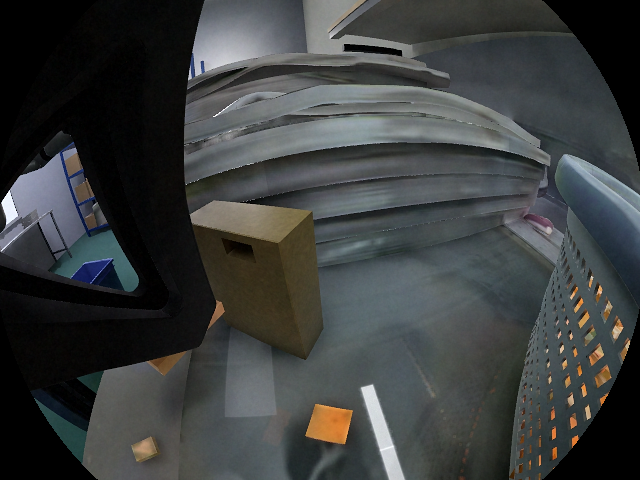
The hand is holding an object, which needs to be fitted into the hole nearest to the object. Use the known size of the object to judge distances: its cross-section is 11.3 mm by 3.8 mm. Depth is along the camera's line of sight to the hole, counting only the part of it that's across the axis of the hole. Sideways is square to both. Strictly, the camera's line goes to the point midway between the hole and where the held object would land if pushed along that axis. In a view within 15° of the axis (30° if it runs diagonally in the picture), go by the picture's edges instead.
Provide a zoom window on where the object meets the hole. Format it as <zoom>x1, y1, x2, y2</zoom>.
<zoom>80, 210, 290, 420</zoom>
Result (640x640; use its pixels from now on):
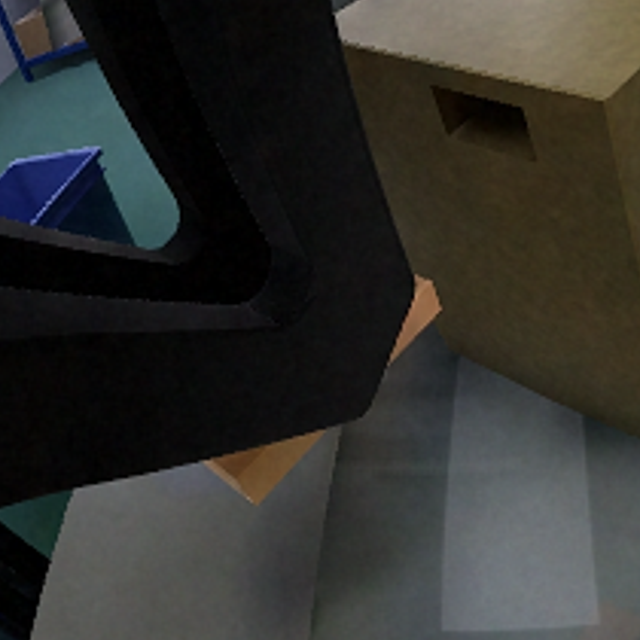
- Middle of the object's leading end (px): (397, 281)
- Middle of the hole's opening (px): (481, 123)
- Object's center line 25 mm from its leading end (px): (232, 438)
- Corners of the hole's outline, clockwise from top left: (430, 85), (522, 107), (538, 163), (447, 136)
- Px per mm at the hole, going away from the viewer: 4.5
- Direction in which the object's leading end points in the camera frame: [0.31, -0.39, 0.87]
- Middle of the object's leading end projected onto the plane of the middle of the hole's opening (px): (510, 170)
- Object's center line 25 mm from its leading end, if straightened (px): (236, 448)
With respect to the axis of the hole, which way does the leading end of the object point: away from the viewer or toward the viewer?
Away
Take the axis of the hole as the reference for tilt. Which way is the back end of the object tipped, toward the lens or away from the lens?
Toward the lens
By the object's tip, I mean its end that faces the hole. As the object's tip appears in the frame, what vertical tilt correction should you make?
Tip tilted up
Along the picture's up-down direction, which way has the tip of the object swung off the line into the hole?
Downward
